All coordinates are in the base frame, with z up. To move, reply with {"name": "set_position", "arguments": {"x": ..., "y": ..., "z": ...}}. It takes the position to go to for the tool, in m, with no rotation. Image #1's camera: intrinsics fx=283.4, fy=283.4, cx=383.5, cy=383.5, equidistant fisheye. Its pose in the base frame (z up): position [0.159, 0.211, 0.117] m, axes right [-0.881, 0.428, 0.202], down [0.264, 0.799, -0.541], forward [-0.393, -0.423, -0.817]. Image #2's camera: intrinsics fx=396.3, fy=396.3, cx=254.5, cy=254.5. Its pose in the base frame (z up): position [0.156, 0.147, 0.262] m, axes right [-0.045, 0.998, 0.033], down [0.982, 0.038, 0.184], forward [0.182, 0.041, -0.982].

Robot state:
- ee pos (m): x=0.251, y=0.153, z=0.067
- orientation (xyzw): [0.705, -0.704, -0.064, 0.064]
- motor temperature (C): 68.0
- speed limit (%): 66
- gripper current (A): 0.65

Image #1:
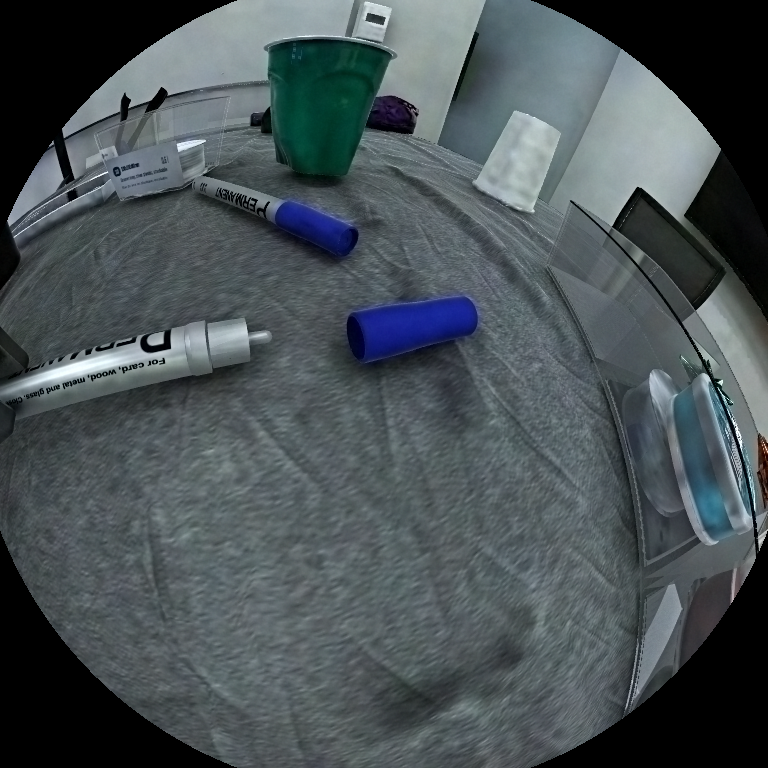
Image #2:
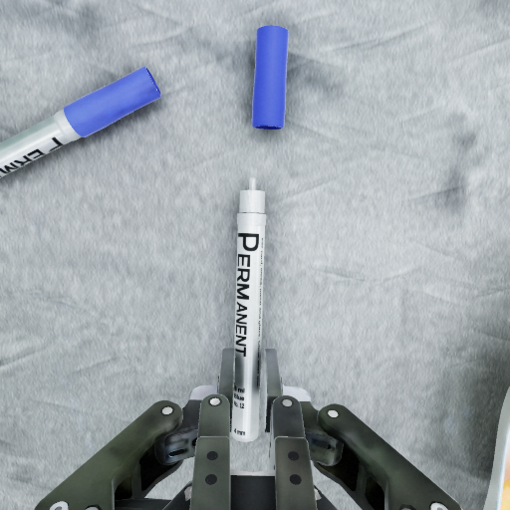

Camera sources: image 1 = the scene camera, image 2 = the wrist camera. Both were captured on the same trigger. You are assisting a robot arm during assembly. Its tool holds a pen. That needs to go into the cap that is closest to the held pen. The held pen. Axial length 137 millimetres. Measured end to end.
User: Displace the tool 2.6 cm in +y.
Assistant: {"name": "set_position", "arguments": {"x": 0.251, "y": 0.179, "z": 0.067}}
